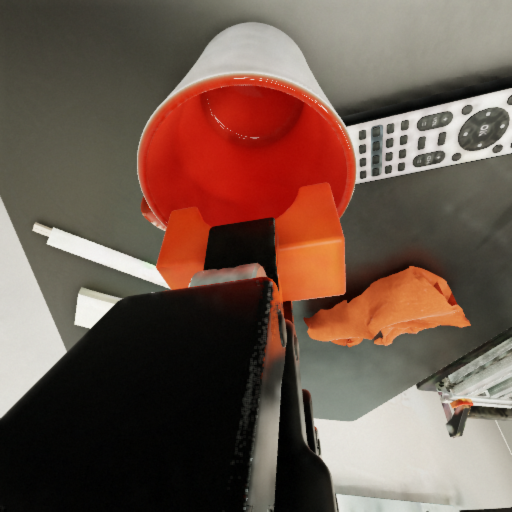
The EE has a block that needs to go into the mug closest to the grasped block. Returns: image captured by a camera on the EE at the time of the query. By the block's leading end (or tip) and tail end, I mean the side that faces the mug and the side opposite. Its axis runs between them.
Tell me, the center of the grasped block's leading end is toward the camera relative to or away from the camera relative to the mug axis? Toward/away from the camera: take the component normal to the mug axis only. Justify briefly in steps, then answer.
Leading end at (255, 224), mug at (246, 190)
Gap along the axis ≈ 14.3 mm
Pushed straight in, it lands at (255, 202)
Its miss has a component of 11.1 px away from the camera
Scale that way ≈ 1.88 px/mm
Offset = 11.1 / 1.88 = 5.9 mm
=> away
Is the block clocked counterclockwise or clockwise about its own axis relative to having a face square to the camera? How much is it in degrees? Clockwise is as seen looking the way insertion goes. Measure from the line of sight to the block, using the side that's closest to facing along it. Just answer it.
counterclockwise, 13 deg
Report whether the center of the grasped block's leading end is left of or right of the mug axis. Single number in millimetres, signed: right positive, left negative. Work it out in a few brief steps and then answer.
Leading end at (255, 224), mug at (246, 190)
Gap along the axis ≈ 14.3 mm
Pushed straight in, it lands at (255, 202)
Its miss has a component of 9.2 px right
Scale that way ≈ 2.33 px/mm
Offset = 9.2 / 2.33 = 3.9 mm
=> 3.9
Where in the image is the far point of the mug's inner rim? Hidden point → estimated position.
(245, 257)
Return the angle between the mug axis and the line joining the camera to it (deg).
36 deg
